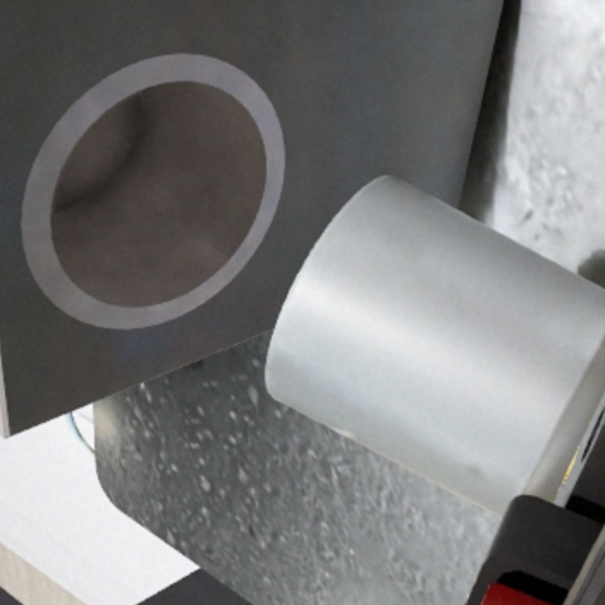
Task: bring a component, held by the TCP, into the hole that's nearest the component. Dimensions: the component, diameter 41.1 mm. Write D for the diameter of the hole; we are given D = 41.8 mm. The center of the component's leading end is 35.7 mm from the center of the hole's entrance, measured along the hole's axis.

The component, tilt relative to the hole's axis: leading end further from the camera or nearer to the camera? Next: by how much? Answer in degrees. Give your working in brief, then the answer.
If it were straight, the component would be seen about 56° from end-on
It's seen about 74° from end-on
Its tail end leans 74 - 56 = 18° further from the camera, so its leading end points nearer to the camera
Answer: nearer, 18 degrees
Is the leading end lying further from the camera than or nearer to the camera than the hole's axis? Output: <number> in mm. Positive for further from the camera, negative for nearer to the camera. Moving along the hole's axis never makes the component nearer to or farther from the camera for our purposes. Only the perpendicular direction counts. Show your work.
Leading end at (337, 288), hole at (169, 200)
Gap along the axis ≈ 35.7 mm
Pushed straight in, it lands at (186, 191)
Its miss has a component of 8.7 px further from the camera
Scale that way ≈ 4.48 px/mm
Offset = 8.7 / 4.48 = 1.9 mm
Answer: +1.9
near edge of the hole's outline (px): (77, 141)
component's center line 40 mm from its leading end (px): (552, 402)
